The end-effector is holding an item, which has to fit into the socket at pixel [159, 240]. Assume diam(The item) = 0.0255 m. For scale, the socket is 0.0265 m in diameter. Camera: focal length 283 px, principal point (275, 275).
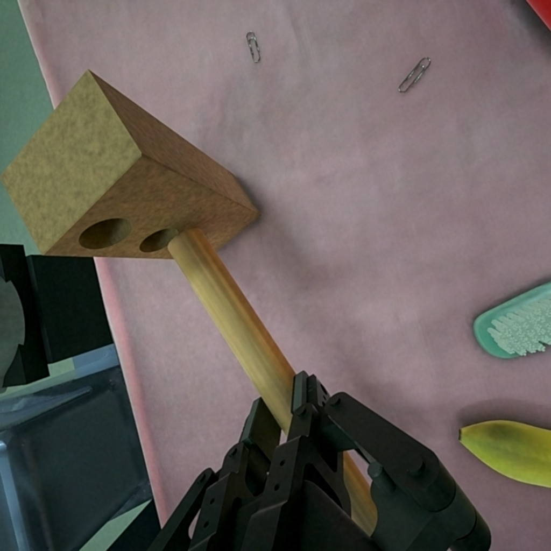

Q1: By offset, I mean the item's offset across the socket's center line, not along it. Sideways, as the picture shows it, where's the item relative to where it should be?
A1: Too far right
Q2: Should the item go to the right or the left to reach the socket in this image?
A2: The left
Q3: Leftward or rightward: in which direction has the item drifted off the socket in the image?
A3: Rightward
